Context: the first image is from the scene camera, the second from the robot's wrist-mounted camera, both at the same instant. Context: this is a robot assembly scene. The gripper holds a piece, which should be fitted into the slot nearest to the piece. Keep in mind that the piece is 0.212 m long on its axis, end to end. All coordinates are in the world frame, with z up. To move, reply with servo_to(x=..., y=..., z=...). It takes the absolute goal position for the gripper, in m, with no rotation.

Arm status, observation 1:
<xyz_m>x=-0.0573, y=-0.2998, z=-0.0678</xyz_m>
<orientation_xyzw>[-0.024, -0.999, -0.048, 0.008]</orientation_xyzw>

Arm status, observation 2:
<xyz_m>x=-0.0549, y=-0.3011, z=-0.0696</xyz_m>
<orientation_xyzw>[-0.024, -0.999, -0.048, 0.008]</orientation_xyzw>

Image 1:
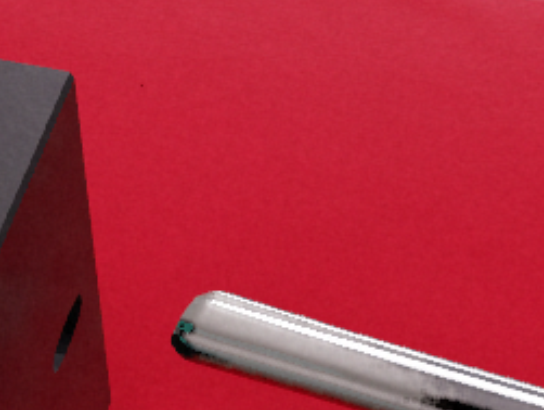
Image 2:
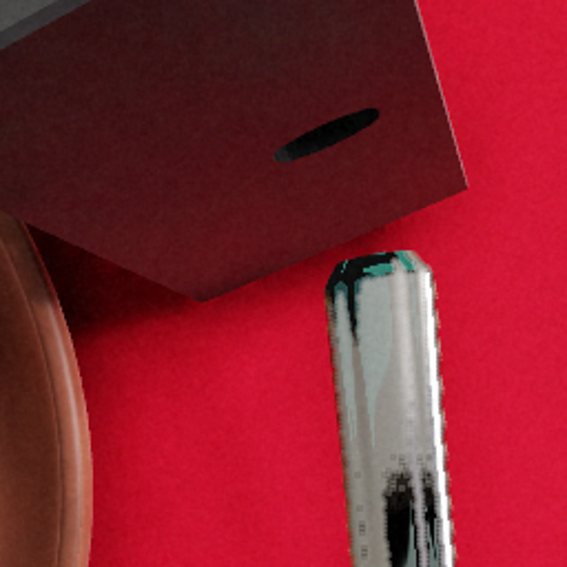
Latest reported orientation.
[-0.024, -0.999, -0.048, 0.008]
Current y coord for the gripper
-0.3011 m
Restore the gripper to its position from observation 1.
servo_to(x=-0.0573, y=-0.2998, z=-0.0678)
